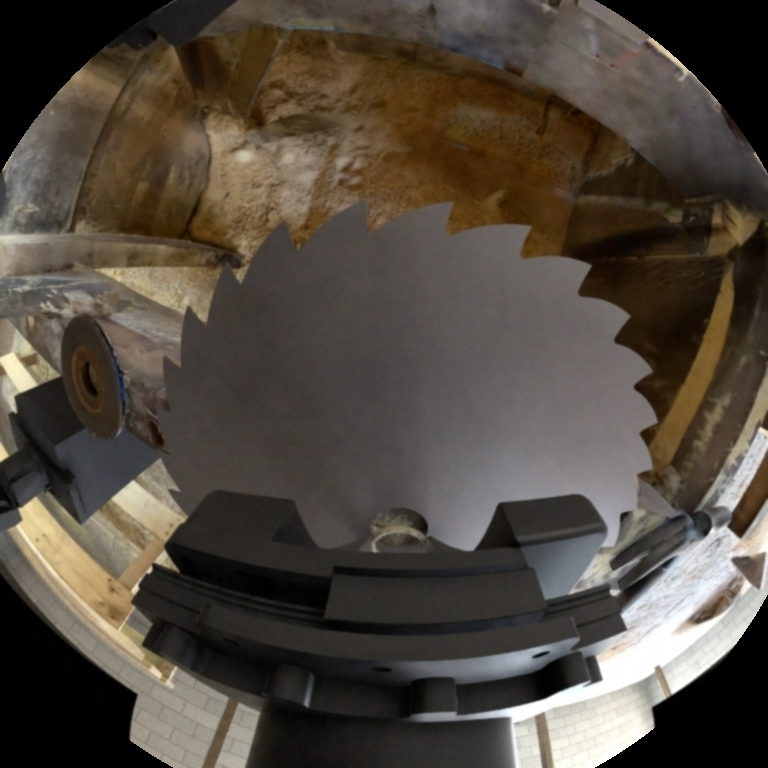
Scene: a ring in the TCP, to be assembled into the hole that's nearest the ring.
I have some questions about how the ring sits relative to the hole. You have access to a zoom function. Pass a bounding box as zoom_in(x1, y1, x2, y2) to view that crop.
zoom_in(350, 470, 470, 590)
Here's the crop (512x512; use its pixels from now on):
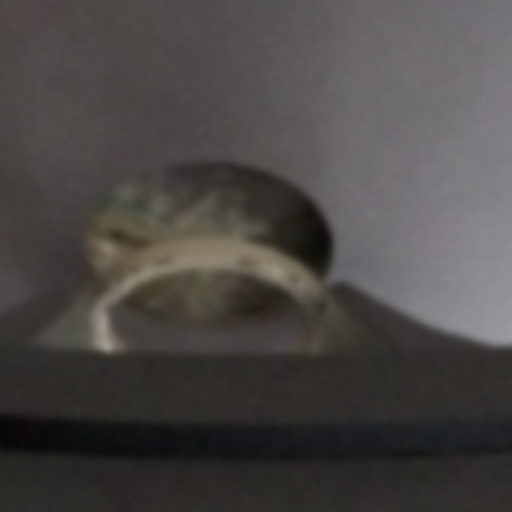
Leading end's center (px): [208, 315]
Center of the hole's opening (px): [209, 251]
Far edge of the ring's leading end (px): [203, 384]
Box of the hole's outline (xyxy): [86, 161, 333, 330]
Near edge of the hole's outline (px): [215, 160]
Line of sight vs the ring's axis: 51°
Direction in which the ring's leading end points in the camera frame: [0.06, -0.35, 0.94]
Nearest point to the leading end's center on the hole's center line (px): [208, 266]
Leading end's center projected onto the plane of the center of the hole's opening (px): [209, 301]
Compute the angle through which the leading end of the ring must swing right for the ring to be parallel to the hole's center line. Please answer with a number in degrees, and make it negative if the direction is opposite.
1
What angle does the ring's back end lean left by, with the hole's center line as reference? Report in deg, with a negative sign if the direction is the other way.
-1
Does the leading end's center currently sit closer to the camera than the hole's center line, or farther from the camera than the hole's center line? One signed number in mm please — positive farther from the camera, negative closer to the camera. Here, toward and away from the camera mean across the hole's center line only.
9.3
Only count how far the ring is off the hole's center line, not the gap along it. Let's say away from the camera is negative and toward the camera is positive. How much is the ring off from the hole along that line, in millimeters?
-9.3 mm
